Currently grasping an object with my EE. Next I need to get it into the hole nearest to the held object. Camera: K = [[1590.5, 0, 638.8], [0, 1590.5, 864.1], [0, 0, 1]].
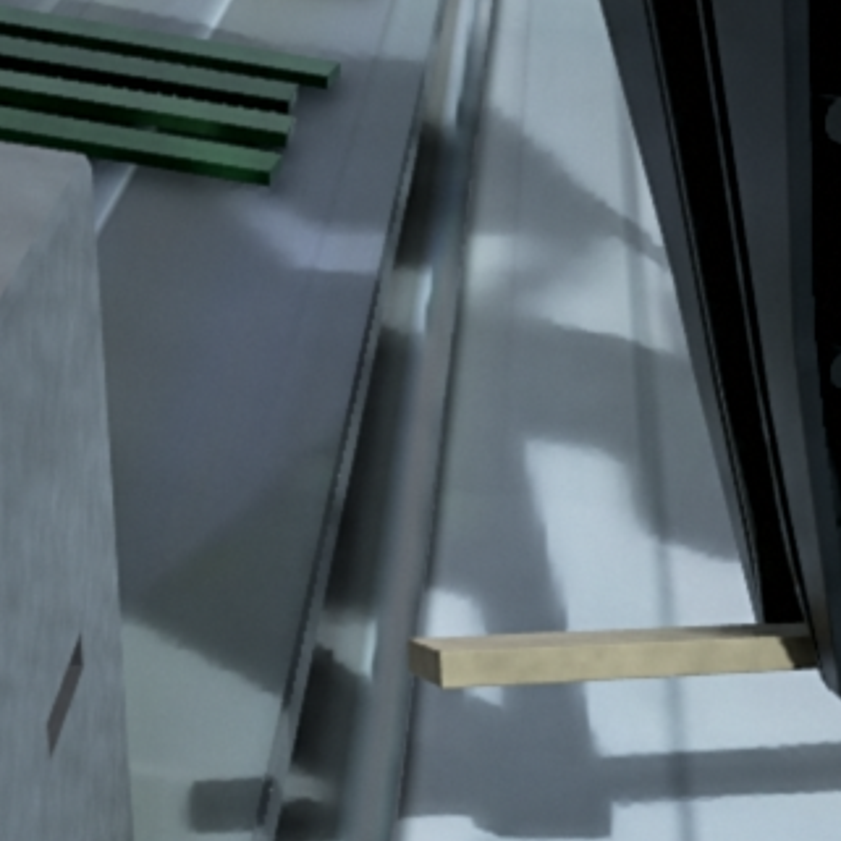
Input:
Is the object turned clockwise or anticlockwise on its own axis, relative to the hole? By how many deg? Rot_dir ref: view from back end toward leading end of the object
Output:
30 degrees clockwise

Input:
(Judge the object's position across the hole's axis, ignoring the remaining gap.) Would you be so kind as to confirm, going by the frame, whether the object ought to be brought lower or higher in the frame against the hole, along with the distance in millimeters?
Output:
Lower, 6 mm

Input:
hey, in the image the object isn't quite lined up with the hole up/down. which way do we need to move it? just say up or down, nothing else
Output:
down

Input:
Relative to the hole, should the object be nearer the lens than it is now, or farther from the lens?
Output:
Farther

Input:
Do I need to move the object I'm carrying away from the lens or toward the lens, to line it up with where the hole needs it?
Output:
I need to move it away from the lens.

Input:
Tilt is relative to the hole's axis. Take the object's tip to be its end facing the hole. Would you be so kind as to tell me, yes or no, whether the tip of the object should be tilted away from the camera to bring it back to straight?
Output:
Yes

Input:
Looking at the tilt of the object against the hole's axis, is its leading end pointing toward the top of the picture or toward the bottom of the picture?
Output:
Down

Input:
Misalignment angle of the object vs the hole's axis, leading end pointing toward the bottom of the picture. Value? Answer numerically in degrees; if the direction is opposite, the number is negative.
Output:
+9
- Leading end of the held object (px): (419, 663)
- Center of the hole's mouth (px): (65, 694)
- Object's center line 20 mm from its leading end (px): (644, 652)
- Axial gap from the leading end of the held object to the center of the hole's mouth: 2.9 cm
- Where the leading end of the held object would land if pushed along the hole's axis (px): (62, 624)
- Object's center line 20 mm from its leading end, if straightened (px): (652, 688)
